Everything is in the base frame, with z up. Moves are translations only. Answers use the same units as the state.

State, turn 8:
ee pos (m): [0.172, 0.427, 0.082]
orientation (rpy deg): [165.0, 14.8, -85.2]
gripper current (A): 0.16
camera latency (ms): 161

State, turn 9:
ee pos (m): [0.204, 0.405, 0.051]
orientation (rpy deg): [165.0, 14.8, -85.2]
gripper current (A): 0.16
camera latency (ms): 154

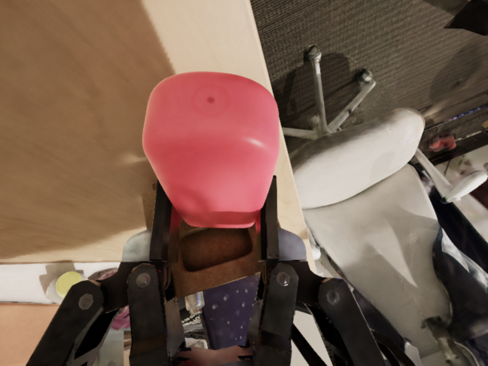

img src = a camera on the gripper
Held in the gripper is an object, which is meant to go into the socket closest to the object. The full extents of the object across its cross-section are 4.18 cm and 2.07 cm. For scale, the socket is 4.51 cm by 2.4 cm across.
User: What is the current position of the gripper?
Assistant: [0.204, 0.405, 0.051]
